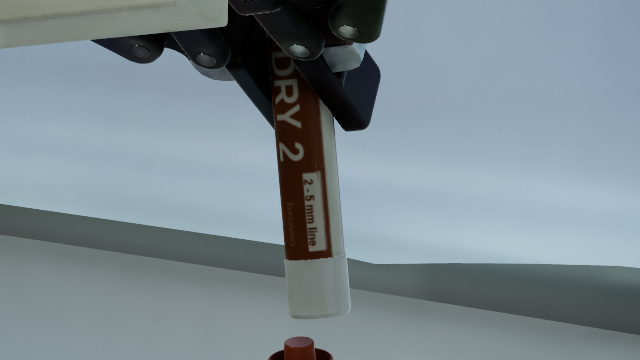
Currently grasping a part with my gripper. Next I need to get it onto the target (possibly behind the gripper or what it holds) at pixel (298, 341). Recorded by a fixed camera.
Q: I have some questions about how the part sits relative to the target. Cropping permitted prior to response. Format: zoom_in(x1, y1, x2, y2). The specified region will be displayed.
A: zoom_in(230, 180, 410, 360)
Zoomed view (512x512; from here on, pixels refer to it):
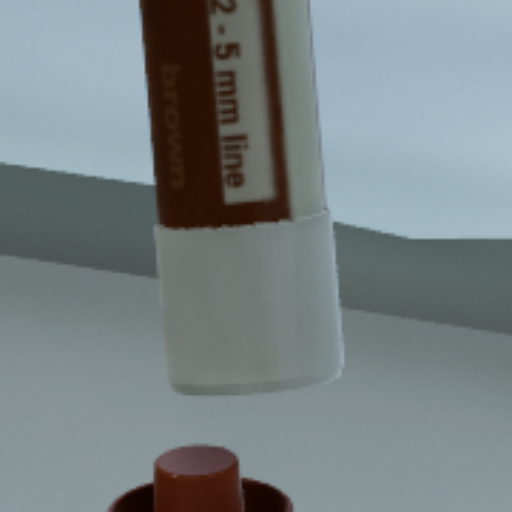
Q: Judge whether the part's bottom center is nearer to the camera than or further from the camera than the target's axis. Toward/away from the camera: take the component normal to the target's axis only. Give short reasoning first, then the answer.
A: Bottom at (256, 383), target at (196, 460)
Gap along the axis ≈ 4.7 mm
Pushed straight on, it lands at (259, 426)
Its miss has a component of 29.7 px further from the camera
Scale that way ≈ 3.85 px/mm
Offset = 29.7 / 3.85 = 7.7 mm
So: Further
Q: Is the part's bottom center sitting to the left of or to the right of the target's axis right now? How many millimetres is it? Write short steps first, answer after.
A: Bottom at (256, 383), target at (196, 460)
Gap along the axis ≈ 4.7 mm
Pushed straight on, it lands at (259, 426)
Its miss has a component of 64.8 px to the right
Scale that way ≈ 10.05 px/mm
Offset = 64.8 / 10.05 = 6.4 mm
So: 6.4 mm right
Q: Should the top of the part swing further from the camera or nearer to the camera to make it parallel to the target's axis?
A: Nearer
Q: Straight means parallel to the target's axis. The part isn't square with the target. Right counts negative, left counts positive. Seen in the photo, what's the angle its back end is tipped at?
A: 2°
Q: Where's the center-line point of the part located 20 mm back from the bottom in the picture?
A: (238, 184)
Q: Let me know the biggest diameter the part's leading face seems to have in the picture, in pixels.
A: 176
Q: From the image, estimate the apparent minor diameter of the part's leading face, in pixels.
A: 23
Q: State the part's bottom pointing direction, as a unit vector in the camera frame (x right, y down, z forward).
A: [0.09, 0.99, 0.07]
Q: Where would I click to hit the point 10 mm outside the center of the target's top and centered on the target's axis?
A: (190, 366)
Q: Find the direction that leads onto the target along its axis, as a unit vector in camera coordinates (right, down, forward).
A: [0.05, 0.95, 0.32]
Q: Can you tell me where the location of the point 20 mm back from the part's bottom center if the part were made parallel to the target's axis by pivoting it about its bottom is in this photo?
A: (246, 195)
